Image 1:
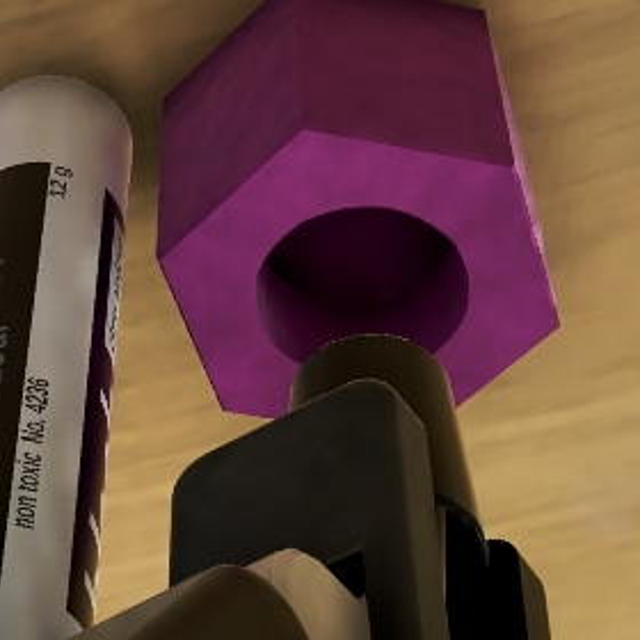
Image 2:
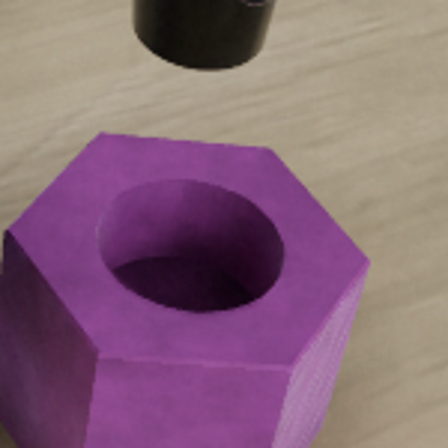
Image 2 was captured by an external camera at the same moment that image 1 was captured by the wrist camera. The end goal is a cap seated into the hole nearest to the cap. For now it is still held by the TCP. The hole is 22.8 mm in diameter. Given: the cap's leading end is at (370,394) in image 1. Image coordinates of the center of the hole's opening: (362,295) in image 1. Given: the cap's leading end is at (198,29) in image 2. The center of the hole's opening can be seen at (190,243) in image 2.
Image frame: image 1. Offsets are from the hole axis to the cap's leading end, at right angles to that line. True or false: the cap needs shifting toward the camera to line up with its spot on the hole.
False

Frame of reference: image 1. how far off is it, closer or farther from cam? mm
closer, 7.8 mm

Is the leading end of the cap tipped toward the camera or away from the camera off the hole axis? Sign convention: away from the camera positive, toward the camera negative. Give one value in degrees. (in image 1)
0

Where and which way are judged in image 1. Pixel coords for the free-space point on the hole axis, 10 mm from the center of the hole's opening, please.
(367,354)

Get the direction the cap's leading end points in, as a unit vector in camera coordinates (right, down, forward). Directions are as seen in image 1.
[-0.03, -0.64, 0.77]

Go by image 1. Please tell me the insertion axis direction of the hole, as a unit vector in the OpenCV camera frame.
[-0.04, -0.63, 0.77]

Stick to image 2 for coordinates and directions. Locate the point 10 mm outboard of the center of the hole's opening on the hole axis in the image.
(202,181)

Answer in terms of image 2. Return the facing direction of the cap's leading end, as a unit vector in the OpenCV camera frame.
[-0.15, 0.64, 0.76]

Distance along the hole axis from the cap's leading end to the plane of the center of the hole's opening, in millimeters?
25.7 mm

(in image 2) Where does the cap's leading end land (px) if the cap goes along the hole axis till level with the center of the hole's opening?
(168,199)

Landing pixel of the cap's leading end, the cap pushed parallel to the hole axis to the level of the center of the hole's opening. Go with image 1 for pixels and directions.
(356,235)
